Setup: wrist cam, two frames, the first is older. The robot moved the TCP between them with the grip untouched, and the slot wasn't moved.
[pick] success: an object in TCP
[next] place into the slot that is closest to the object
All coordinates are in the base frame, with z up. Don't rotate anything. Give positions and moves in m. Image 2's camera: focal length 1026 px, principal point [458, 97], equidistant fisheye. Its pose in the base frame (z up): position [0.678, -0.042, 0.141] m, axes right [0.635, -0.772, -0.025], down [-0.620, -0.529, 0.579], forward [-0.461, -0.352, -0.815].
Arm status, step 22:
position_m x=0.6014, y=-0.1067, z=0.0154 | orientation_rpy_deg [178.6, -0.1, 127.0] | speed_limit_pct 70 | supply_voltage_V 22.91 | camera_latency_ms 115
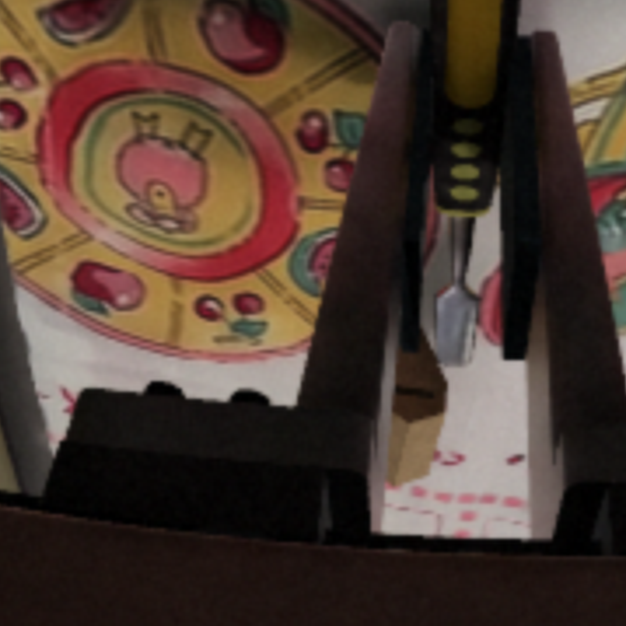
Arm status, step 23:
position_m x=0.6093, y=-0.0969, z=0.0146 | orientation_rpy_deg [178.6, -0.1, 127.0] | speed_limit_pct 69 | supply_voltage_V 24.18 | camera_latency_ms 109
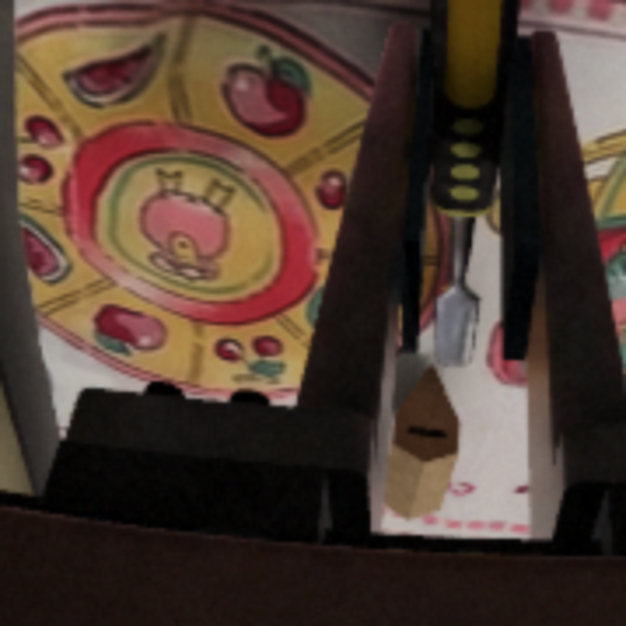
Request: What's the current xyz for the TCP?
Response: x=0.6093, y=-0.0969, z=0.0146
